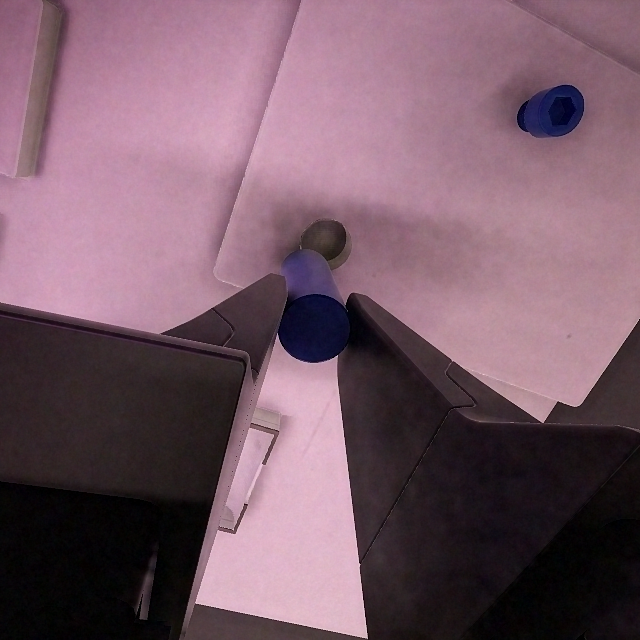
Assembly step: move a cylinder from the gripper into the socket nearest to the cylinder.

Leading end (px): (305, 273)
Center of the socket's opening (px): (326, 245)
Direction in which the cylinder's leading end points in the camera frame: [-0.07, -0.35, 0.94]
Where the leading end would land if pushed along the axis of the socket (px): (304, 271)
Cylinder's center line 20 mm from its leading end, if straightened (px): (307, 290)
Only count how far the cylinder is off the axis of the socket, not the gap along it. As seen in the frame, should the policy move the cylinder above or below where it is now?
Above
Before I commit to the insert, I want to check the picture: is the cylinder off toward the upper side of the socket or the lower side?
It's off toward the lower side in the picture.
